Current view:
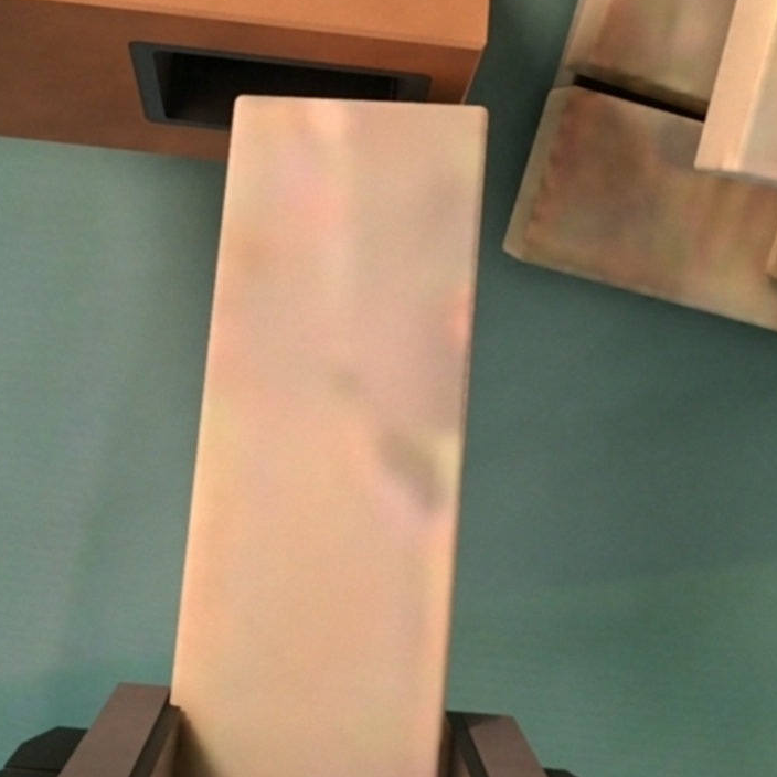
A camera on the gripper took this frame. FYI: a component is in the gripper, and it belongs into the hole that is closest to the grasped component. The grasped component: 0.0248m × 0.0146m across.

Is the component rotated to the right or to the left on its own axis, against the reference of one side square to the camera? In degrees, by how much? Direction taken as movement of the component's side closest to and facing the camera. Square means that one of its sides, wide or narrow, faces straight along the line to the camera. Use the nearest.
6° left

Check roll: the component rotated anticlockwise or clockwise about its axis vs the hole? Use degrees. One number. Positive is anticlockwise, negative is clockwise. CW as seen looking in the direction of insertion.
9

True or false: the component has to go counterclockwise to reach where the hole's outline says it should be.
False.

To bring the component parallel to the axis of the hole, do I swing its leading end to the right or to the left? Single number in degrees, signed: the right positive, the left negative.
0

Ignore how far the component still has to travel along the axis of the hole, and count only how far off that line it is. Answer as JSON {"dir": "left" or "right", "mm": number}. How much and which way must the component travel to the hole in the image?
{"dir": "left", "mm": 9.3}

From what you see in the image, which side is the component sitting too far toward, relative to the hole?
The right

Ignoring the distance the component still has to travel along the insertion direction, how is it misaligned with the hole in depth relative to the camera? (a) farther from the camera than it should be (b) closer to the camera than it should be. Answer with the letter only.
b

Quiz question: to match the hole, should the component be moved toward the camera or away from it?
Away from it

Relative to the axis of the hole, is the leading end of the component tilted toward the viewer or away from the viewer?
toward

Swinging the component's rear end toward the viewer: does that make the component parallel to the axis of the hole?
yes
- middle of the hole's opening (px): (279, 99)
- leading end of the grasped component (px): (365, 126)
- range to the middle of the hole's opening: 12.5 cm
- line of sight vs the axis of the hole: 64°
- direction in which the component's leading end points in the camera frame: [0.09, -0.98, 0.15]
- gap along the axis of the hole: 4.2 mm
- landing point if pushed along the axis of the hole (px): (369, 89)
